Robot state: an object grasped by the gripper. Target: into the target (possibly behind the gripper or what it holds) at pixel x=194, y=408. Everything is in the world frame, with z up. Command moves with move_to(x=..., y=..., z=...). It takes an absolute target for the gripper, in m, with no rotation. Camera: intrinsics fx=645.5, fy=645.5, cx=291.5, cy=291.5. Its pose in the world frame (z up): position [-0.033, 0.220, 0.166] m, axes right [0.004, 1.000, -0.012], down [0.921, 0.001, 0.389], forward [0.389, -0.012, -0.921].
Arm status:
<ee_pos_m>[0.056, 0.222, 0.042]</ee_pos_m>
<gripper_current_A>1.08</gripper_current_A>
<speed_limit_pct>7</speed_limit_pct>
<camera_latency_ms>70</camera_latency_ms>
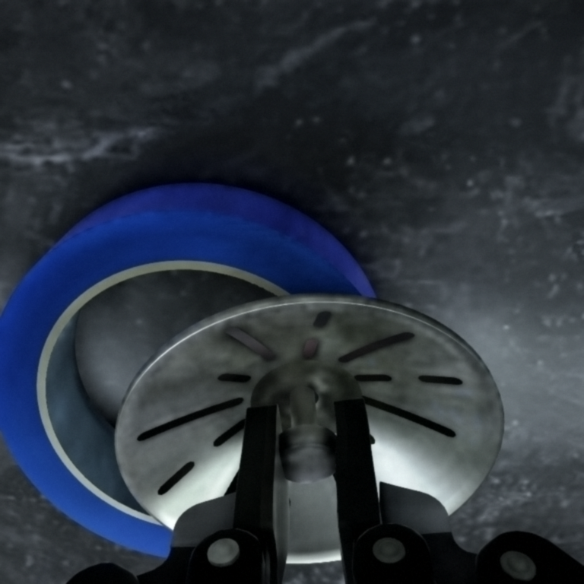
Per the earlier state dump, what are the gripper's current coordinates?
[0.056, 0.222, 0.042]

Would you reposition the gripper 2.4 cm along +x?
move_to(x=0.080, y=0.222, z=0.042)
